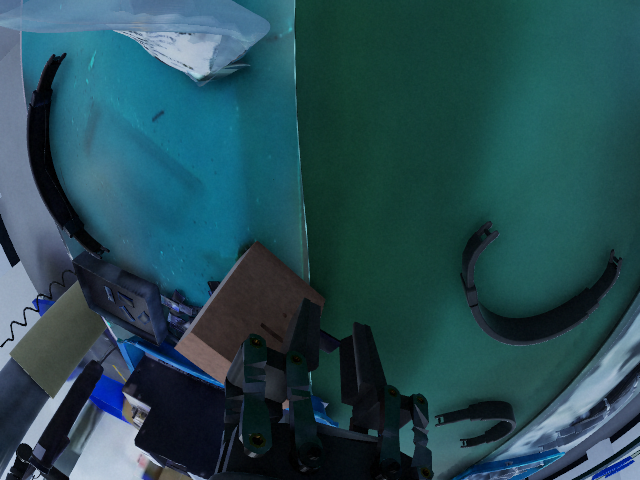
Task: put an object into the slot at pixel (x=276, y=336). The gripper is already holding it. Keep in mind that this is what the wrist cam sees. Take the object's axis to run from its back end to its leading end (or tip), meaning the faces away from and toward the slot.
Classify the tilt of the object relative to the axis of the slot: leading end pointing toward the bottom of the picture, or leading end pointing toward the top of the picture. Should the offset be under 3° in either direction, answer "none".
Down
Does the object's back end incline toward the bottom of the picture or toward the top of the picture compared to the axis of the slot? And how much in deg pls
Up, 8.6°
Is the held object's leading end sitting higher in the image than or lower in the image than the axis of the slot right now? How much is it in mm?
Lower, 18.9 mm
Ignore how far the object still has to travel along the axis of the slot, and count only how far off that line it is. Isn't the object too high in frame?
No
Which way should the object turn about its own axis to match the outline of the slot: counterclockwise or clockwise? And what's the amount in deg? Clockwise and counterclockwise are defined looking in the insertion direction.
Clockwise, 1.2°
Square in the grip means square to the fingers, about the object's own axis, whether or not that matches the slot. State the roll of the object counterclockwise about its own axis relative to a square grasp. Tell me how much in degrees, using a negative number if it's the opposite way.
-2.7
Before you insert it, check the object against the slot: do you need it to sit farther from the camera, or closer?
Closer
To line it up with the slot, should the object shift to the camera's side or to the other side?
the camera's side
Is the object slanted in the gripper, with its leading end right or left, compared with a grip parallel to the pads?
Left
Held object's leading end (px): (313, 344)
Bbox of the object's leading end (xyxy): [297, 333, 328, 354]
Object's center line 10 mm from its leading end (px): (321, 337)
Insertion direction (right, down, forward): [-0.67, 0.57, 0.47]
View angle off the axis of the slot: 43.5°
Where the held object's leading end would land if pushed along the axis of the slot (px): (296, 353)
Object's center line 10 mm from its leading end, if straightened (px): (323, 339)
